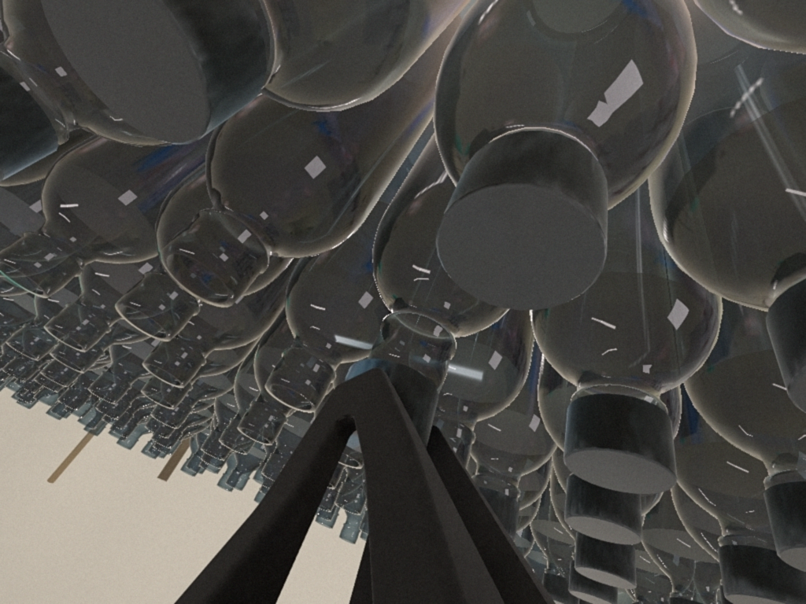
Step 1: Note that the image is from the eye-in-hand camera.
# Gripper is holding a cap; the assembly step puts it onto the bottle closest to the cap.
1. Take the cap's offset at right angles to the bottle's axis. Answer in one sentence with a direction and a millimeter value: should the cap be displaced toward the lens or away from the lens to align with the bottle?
It should be displaced 2.4 mm away from the lens.

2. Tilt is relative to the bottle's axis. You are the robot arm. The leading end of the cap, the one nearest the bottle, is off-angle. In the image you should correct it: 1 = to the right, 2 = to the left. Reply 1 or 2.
1

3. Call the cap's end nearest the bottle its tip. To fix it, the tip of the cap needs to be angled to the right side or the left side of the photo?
It needs to be angled to the right side.

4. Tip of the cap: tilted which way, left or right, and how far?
3° to the left

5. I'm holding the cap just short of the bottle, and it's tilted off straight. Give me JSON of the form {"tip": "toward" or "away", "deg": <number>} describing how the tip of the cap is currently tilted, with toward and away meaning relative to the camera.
{"tip": "away", "deg": 3}

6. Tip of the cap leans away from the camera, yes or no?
Yes

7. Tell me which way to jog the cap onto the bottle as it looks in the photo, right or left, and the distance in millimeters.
Right, 1.7 millimeters

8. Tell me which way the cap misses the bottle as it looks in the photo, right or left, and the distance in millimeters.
Left, 1.7 millimeters
